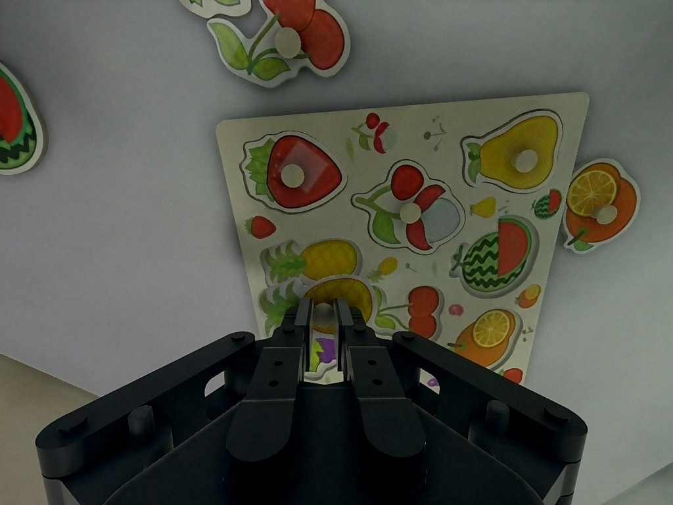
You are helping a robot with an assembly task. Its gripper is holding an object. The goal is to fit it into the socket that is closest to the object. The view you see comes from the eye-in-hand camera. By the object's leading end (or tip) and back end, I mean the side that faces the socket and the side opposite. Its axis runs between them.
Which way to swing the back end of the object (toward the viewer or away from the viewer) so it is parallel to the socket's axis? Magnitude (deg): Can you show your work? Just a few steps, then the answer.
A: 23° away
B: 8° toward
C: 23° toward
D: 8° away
Leading end at [319, 307]
10 mm back along its center line: [319, 310]
If it were straight, that would be at [319, 316]
The difference has a component of 6.1 px toward the viewer
At about 1.56 px/mm, that's 6.1 / 1.56 = 3.9 mm
Its back end leans asin(3.9 / 10) = 23° that way, so its leading end points away from the viewer
=> A

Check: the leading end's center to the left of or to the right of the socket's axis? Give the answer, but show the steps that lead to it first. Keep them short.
Leading end at [319, 307], socket at [312, 266]
Gap along the axis ≈ 35.9 mm
Pushed straight in, it lands at [318, 279]
Its miss has a component of 5.9 px to the right
Scale that way ≈ 1.44 px/mm
Offset = 5.9 / 1.44 = 4.1 mm
=> right

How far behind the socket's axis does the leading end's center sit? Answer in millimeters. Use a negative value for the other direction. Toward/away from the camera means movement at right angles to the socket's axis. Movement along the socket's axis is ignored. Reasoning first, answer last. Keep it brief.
Leading end at [319, 307], socket at [312, 266]
Gap along the axis ≈ 35.9 mm
Pushed straight in, it lands at [318, 279]
Its miss has a component of 12.7 px away from the viewer
Scale that way ≈ 1.3 px/mm
Offset = 12.7 / 1.3 = 9.8 mm
=> +9.8
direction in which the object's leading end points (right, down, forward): [-0.06, 0.03, 1.00]
